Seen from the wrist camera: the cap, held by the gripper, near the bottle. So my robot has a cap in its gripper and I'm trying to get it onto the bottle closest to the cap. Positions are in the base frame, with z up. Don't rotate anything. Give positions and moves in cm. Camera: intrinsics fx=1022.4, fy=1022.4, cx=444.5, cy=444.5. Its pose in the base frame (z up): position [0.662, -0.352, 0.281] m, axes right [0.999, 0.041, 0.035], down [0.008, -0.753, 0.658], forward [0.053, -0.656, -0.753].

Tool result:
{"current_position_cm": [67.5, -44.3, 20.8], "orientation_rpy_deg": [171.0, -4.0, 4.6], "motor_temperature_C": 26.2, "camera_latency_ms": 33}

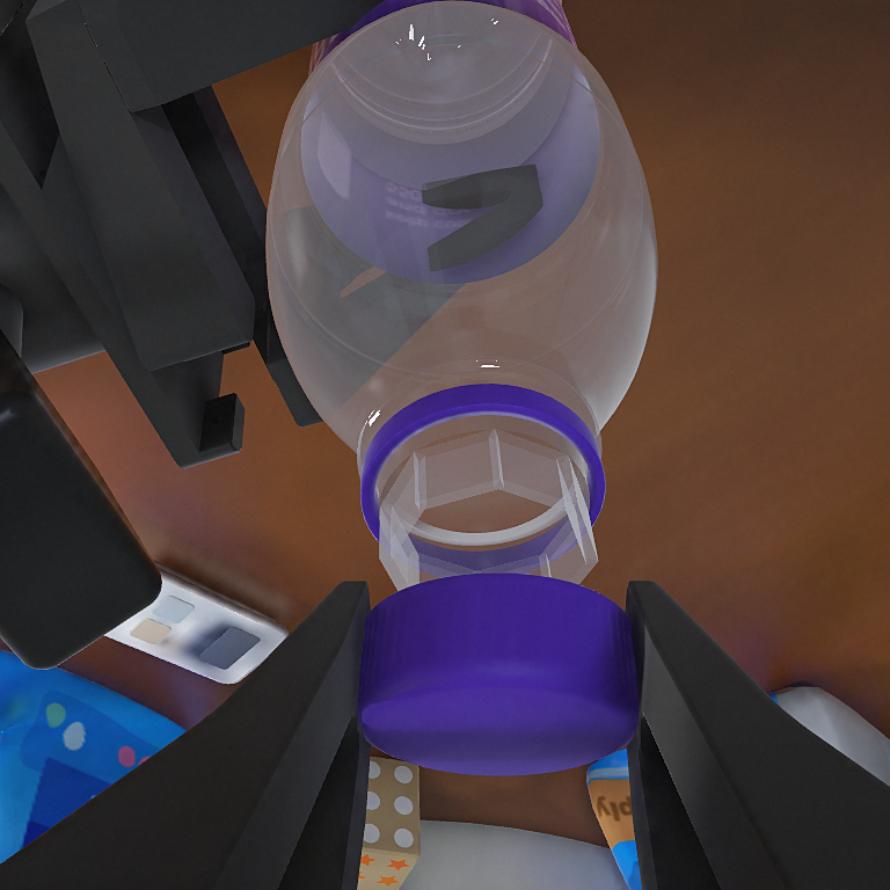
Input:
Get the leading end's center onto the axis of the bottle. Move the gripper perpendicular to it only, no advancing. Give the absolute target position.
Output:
[67.4, -43.8, 20.8]
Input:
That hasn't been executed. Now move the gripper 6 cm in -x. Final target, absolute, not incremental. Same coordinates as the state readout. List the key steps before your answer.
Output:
Now at [67.5, -44.3, 20.8]
Move by [-6.0, 0.0, 0.0]
x: 67.5 - 6.0 = 61.5
y: -44.3 + 0.0 = -44.3
z: 20.8 + 0.0 = 20.8
Answer: [61.5, -44.3, 20.8]
